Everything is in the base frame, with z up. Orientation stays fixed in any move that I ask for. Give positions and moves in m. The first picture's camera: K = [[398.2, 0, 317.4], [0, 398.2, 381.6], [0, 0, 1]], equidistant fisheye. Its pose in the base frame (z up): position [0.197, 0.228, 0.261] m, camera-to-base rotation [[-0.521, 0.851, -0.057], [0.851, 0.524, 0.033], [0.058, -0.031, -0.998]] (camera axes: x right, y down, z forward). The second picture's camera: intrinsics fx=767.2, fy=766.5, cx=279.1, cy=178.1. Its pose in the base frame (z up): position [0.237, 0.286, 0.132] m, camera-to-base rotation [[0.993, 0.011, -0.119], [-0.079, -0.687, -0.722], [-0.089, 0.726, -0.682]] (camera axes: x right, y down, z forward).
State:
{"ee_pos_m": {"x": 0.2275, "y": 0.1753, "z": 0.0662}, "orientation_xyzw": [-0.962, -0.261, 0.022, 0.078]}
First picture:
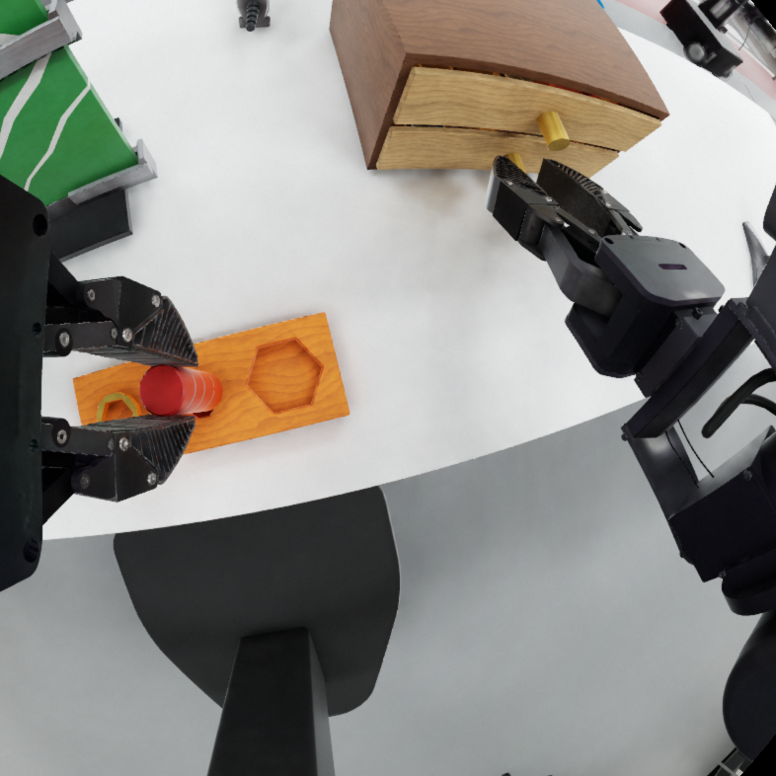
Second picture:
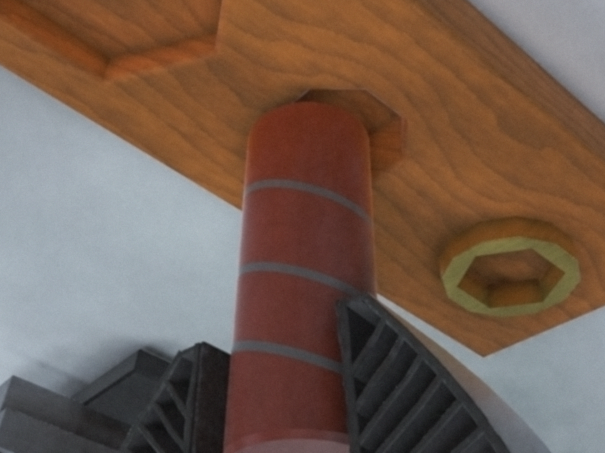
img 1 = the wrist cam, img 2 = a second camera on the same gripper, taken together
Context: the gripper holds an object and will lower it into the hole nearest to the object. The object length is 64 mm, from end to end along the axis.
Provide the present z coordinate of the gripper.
0.0662 m

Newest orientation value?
[-0.962, -0.261, 0.022, 0.078]

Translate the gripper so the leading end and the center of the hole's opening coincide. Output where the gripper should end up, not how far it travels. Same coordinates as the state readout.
{"x": 0.2335, "y": 0.1723, "z": 0.0630}
